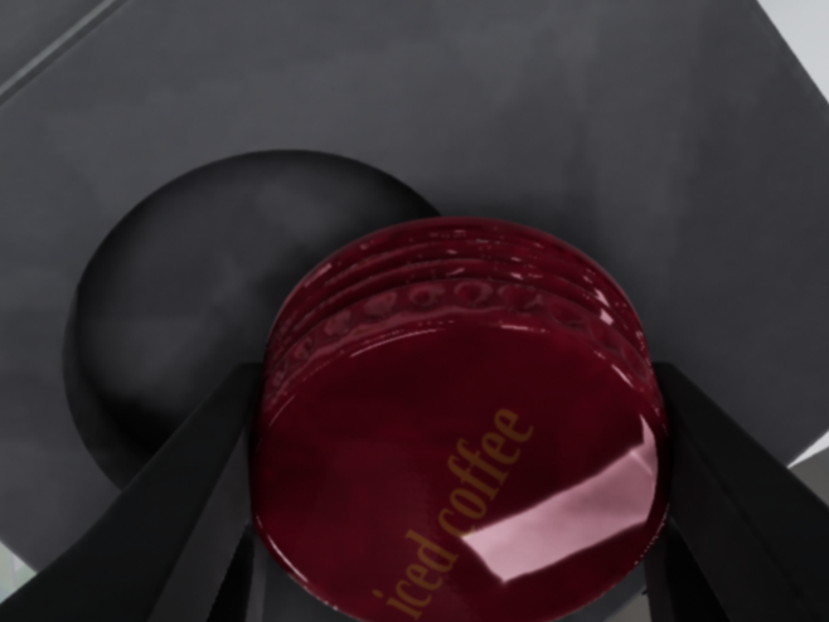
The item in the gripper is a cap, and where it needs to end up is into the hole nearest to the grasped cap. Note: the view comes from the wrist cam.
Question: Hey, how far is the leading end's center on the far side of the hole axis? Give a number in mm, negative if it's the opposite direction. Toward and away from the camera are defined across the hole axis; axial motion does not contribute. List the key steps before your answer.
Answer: Leading end at [455, 368], hole at [282, 352]
Gap along the axis ≈ 5.2 mm
Pushed straight in, it lands at [445, 345]
Its miss has a component of 45.0 px further from the camera
Scale that way ≈ 8.76 px/mm
Offset = 45.0 / 8.76 = 5.1 mm
Final answer: +5.1
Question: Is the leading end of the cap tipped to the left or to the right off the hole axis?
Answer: Right
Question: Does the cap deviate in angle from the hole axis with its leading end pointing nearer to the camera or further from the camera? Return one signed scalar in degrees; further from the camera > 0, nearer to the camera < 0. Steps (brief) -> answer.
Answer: If it were straight, the cap would be seen about 29° from end-on
It's seen about 40° from end-on
Its tail end leans 40 - 29 = 11° further from the camera, so its leading end points nearer to the camera
Final answer: -11
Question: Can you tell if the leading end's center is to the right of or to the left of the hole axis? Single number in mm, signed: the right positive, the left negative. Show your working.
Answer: Leading end at [455, 368], hole at [282, 352]
Gap along the axis ≈ 5.2 mm
Pushed straight in, it lands at [445, 345]
Its miss has a component of 158.0 px to the right
Scale that way ≈ 9.63 px/mm
Offset = 158.0 / 9.63 = 16.4 mm
Final answer: +16.4
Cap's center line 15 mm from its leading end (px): [460, 480]
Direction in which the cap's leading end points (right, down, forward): [-0.01, -0.42, 0.91]
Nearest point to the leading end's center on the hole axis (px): [285, 376]
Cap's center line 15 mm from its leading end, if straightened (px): [492, 444]
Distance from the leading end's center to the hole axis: 17.2 mm
